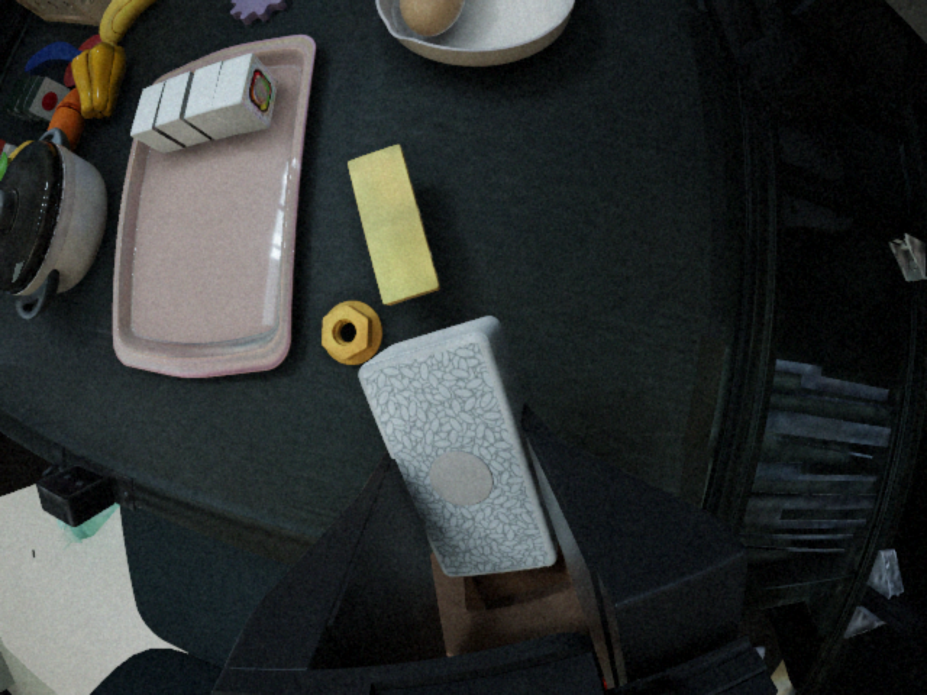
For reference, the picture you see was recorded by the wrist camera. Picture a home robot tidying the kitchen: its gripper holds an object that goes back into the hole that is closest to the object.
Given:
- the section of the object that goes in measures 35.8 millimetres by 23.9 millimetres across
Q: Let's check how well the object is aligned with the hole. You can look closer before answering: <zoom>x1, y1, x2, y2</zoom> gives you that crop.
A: <zoom>280, 205, 770, 695</zoom>
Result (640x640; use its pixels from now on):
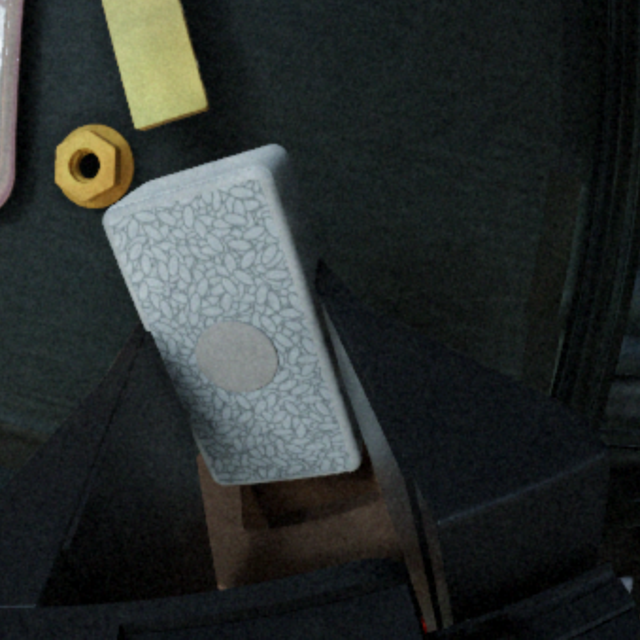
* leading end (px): (294, 451)
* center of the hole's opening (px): (306, 482)
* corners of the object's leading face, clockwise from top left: (239, 431), (365, 412), (361, 473), (218, 490)
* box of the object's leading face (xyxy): [218, 412, 365, 490]
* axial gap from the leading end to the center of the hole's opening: 16.9 mm
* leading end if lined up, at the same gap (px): (292, 446)
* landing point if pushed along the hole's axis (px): (308, 487)

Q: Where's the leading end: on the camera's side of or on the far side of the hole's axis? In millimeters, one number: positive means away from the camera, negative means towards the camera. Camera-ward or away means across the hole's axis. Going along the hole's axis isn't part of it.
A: -1.7

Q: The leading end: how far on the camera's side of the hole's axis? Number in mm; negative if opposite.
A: 1.7

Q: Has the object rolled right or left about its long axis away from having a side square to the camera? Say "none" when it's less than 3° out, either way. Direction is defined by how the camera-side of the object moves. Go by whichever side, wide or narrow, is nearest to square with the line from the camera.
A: left

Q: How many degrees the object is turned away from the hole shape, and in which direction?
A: 11.7° clockwise

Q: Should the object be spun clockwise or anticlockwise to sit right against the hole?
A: anticlockwise

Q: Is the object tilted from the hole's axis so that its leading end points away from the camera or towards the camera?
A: towards

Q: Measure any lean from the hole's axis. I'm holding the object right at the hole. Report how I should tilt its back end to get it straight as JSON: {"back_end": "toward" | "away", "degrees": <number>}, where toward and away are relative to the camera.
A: {"back_end": "toward", "degrees": 13.9}
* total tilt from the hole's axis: 13.9°
